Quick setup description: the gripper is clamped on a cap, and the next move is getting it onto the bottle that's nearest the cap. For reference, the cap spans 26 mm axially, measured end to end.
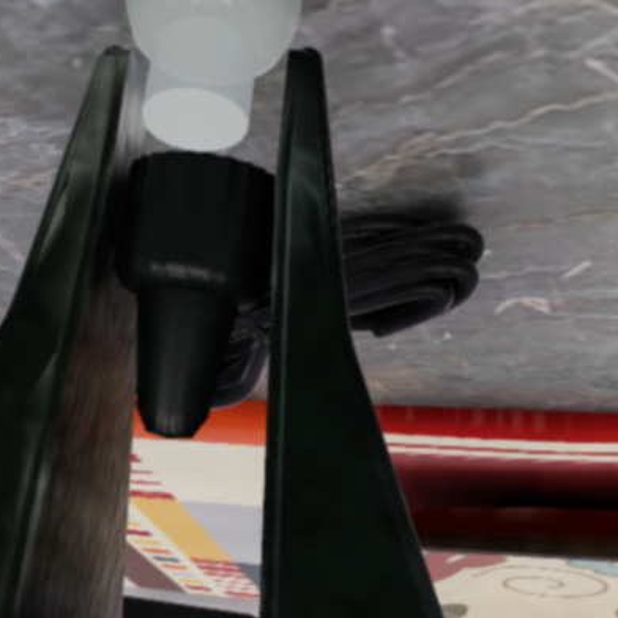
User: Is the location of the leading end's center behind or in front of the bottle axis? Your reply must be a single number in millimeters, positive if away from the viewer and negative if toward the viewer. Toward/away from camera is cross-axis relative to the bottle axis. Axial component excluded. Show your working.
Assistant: Leading end at (205,177), bottle at (194,121)
Gap along the axis ≈ 9.1 mm
Pushed straight on, it lands at (216,104)
Its miss has a component of 19.7 px toward the viewer
Scale that way ≈ 5.45 px/mm
Offset = 19.7 / 5.45 = 3.6 mm
So: -3.6
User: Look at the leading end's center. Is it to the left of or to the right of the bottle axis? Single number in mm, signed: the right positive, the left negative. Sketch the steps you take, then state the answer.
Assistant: Leading end at (205,177), bottle at (194,121)
Gap along the axis ≈ 9.1 mm
Pushed straight on, it lands at (216,104)
Its miss has a component of 19.0 px to the right
Scale that way ≈ 9.4 px/mm
Offset = 19.0 / 9.4 = 2.0 mm
So: +2.0
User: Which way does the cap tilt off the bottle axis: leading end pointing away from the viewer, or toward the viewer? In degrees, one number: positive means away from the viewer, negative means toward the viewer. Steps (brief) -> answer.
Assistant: If it were straight, the cap would be seen about 58° from end-on
It's seen about 72° from end-on
Its rear end leans 72 - 58 = 14° away from the viewer, so its leading end points toward the viewer
So: -14
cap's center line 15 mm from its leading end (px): (184,324)
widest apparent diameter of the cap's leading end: 152 px
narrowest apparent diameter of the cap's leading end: 46 px
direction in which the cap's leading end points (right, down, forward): [0.14, -0.95, 0.29]
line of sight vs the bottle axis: 55 deg
